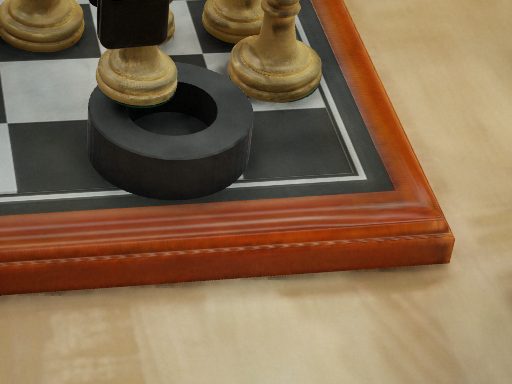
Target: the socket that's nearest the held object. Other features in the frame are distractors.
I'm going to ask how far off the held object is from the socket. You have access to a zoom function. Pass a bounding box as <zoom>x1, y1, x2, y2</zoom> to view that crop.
<zoom>10, 0, 320, 310</zoom>
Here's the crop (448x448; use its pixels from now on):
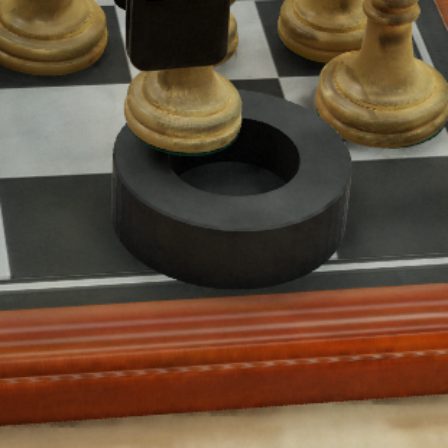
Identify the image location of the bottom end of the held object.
(182, 120)
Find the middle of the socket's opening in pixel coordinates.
(233, 155)
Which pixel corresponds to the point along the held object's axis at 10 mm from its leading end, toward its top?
(186, 86)
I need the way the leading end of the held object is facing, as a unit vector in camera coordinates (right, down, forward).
[-0.15, 0.77, 0.62]
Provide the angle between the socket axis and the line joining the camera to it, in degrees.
54 deg
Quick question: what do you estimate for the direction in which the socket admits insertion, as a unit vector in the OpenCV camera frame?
[-0.10, 0.77, 0.63]
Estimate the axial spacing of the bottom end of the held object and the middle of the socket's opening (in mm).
8.0 mm
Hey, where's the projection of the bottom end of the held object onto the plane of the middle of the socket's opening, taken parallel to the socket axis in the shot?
(180, 147)
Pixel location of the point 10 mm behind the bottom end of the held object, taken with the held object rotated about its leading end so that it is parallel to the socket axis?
(184, 86)
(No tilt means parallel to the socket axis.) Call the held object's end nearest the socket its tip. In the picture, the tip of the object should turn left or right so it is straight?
right
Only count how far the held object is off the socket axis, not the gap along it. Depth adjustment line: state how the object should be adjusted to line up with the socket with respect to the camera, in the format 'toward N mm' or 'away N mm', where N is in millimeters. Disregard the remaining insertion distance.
toward 1.9 mm
